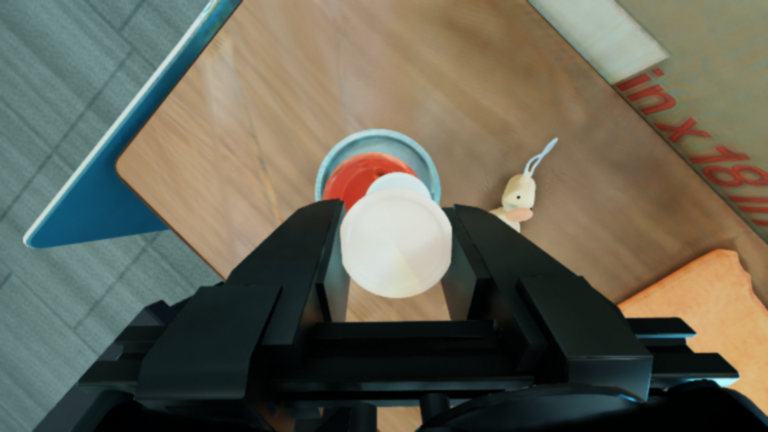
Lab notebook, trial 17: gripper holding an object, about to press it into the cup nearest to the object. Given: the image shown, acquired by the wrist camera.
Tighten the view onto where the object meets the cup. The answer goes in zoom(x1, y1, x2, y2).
zoom(310, 90, 550, 330)
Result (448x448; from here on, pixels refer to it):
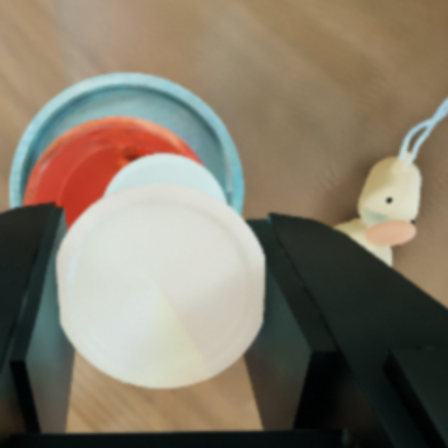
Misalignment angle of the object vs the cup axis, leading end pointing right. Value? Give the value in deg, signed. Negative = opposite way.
0
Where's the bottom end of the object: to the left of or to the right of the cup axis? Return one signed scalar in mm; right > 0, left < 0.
11
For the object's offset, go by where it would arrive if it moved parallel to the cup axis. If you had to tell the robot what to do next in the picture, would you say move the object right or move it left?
I'd say move it left.
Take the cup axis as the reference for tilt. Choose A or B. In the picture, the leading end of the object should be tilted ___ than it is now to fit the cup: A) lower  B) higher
A
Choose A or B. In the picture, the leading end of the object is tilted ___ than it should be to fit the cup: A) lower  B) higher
B
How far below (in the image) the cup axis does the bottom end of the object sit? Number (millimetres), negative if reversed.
0
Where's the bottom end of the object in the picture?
[163, 217]
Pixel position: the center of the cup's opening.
[117, 215]
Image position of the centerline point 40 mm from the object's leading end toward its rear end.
[160, 270]
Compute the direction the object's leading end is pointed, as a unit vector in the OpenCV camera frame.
[0.06, -0.24, 0.97]
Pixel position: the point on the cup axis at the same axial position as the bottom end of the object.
[116, 216]
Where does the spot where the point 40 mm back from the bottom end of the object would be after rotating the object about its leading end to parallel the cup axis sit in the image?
[159, 228]
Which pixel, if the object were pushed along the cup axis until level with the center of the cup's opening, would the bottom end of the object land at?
[163, 216]
